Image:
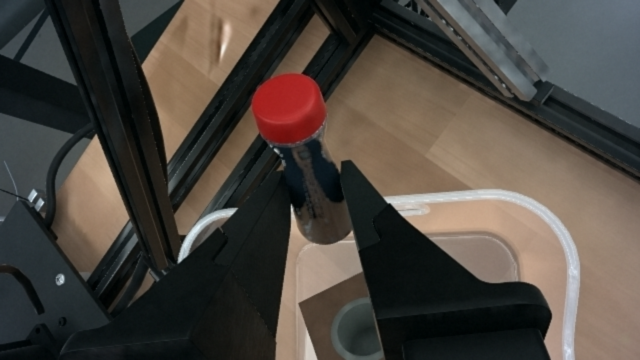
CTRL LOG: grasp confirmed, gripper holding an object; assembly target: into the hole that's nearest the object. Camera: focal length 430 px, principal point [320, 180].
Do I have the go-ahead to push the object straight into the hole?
No. Swing the object's rear end 2 degrees to the left and 16 degrees away from the viewer, pivoting on its leading end. Shift the object 5.2 mm to the left. Then slide it straight in.
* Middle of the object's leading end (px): [326, 218]
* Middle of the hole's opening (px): [364, 328]
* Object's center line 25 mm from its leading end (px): [313, 180]
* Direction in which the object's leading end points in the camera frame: [0.18, 0.56, 0.81]
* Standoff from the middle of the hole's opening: 75.5 mm
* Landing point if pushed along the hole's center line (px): [374, 323]
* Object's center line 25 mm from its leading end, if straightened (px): [304, 167]
